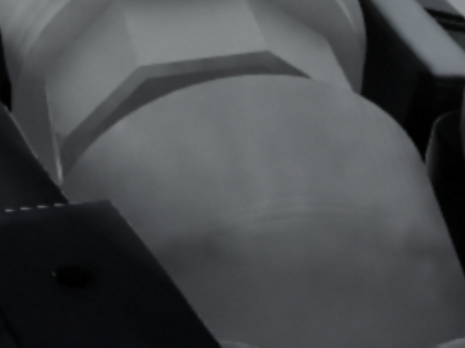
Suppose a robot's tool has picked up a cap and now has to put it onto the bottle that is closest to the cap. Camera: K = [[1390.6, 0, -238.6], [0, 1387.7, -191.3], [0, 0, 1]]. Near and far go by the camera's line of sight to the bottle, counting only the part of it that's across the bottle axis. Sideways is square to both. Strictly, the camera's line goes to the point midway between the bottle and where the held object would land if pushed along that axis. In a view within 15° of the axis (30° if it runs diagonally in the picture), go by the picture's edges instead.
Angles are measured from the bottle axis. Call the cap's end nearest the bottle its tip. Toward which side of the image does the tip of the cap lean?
Left
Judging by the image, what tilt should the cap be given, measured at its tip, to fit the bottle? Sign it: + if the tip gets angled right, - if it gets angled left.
1.5°
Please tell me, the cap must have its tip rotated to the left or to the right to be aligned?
To the right.
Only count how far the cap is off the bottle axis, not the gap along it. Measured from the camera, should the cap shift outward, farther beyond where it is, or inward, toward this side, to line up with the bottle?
Inward
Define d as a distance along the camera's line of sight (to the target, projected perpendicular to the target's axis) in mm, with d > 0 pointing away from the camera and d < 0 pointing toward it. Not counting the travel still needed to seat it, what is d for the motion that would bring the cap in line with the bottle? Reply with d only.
-2.4
